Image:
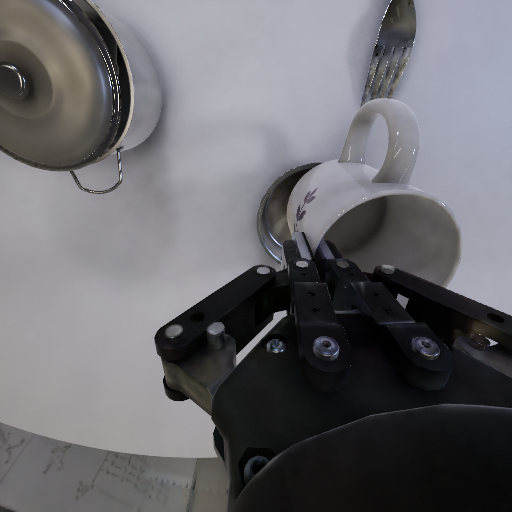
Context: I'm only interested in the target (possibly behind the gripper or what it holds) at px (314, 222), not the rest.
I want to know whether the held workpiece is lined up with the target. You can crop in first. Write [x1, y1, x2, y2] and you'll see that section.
[180, 40, 450, 310]
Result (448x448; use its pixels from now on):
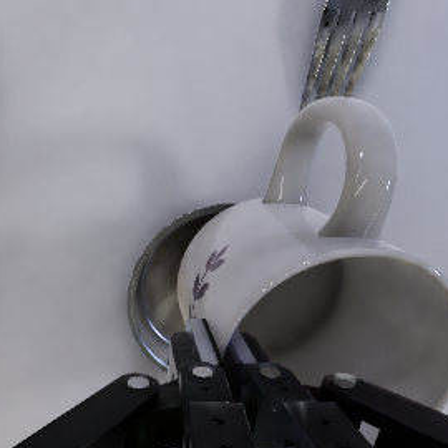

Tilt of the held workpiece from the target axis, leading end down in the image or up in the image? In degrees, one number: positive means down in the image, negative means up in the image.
1

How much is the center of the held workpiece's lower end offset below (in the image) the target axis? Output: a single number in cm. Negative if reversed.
-1.1

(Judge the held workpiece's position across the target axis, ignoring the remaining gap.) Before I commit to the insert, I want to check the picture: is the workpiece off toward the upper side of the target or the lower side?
It's off toward the upper side in the picture.
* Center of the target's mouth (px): [222, 303]
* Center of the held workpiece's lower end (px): [258, 282]
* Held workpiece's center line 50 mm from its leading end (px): [291, 320]
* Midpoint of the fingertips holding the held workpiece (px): [204, 342]
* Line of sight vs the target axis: 24 degrees
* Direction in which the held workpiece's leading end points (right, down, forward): [-0.01, -0.45, 0.89]
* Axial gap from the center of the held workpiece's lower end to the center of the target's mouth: 0.0 cm
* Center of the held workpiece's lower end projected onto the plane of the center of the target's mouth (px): [258, 282]
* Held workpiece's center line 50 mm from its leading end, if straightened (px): [290, 321]
